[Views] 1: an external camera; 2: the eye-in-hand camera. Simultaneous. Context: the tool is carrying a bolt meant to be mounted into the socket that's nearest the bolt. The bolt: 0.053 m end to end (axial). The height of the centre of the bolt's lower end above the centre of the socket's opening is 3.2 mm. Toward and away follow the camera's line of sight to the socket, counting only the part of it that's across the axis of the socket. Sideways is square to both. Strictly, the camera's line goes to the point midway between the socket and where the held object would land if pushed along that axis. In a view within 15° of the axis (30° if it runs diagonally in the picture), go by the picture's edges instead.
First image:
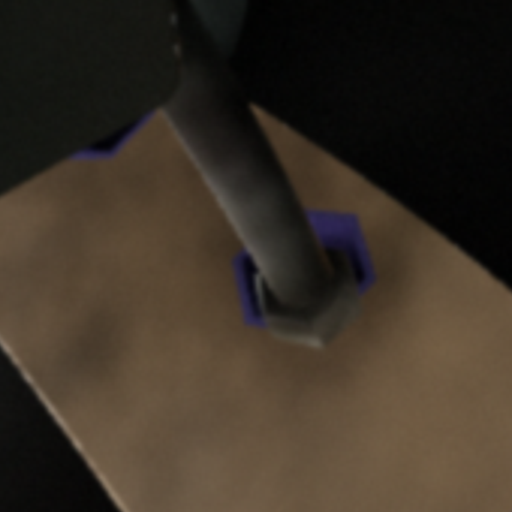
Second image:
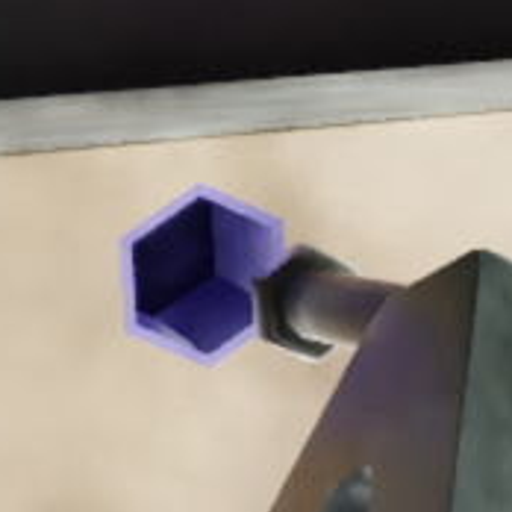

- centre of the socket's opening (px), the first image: [301, 268]
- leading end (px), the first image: [315, 307]
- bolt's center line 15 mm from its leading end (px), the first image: [258, 197]
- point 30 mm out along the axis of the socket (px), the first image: [129, 57]
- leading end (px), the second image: [297, 300]
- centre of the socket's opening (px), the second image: [204, 275]
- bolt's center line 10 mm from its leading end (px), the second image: [343, 310]
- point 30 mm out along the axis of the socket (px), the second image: [335, 349]
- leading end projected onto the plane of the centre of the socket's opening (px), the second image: [284, 294]
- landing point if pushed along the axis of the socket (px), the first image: [328, 324]
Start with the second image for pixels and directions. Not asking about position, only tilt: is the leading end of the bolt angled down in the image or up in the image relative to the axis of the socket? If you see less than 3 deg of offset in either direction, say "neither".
down
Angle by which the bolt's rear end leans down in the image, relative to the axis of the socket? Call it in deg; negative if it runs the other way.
-6
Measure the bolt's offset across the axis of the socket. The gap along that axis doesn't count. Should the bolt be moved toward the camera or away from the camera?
toward the camera
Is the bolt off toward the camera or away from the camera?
away from the camera
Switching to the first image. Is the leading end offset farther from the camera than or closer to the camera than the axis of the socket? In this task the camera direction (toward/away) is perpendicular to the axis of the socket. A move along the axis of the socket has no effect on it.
closer
